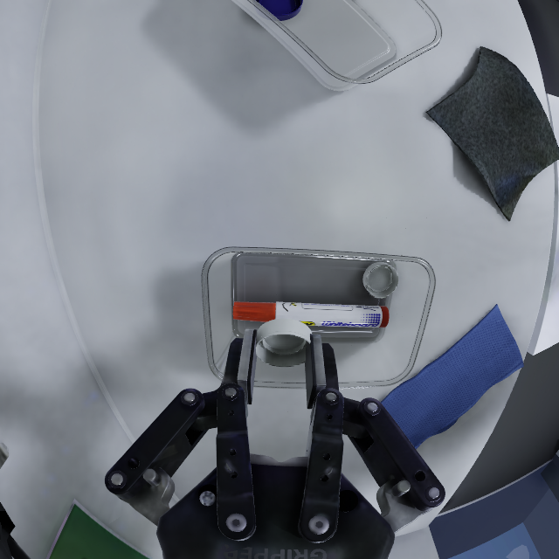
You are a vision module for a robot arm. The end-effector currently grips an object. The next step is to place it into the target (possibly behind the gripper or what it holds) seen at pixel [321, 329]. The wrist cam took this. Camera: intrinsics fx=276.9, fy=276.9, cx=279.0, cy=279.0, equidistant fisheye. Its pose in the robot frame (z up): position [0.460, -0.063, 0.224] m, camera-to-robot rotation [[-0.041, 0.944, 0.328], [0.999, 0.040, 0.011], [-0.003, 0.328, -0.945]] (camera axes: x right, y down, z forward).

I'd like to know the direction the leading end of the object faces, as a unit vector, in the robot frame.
[-0.36, 0.01, -0.93]

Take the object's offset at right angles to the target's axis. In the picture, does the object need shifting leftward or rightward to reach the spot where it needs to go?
It needs shifting rightward.

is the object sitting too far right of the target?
no

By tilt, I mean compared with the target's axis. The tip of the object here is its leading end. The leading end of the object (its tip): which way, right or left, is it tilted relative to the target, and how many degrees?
Right, 5°

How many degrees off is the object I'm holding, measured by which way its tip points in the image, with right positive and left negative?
5°

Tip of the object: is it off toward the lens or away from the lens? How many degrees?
Toward the lens, 21°

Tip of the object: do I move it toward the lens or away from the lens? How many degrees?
Away from the lens, 21°

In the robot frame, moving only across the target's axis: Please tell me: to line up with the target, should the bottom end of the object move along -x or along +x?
+x

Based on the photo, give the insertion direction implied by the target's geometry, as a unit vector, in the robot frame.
[0.00, 0.00, -1.00]

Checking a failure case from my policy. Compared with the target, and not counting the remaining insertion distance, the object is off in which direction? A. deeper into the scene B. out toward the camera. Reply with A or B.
B

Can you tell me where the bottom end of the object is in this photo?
(284, 336)

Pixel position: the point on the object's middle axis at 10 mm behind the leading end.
(284, 350)

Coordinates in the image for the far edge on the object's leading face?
(289, 351)

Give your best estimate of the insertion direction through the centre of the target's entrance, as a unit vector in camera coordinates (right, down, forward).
[0.00, -0.33, 0.94]

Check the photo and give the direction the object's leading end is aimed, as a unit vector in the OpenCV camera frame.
[0.02, -0.65, 0.76]

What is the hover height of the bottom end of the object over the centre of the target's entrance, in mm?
31.7

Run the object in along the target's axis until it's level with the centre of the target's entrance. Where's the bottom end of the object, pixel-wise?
(283, 312)

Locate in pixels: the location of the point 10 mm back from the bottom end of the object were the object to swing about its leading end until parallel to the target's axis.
(284, 345)

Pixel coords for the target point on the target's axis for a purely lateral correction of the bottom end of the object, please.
(328, 355)
